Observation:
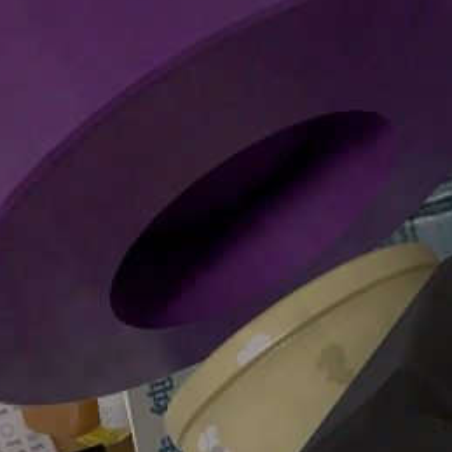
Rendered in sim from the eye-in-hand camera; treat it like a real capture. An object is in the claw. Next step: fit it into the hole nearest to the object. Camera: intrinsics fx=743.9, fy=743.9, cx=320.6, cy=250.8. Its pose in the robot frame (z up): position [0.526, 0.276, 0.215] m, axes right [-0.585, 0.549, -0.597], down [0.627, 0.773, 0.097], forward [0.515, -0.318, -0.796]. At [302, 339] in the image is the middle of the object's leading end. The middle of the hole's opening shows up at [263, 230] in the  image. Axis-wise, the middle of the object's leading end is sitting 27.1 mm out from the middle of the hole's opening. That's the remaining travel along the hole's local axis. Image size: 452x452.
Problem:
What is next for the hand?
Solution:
Move the object 7 mm right. Then slide it straight in.
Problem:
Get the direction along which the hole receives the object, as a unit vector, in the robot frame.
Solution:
[0.00, -1.00, 0.00]
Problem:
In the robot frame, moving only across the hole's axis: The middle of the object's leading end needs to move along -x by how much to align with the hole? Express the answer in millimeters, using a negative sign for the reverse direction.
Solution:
6
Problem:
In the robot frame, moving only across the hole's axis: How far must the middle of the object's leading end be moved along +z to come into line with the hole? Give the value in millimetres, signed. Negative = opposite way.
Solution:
-3
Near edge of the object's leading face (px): [272, 302]
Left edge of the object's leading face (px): [170, 430]
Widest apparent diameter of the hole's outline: 336 px
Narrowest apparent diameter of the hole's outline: 131 px
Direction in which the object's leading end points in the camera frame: [-0.55, -0.77, 0.32]
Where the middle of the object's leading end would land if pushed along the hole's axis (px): [240, 247]
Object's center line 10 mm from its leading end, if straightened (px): [326, 376]
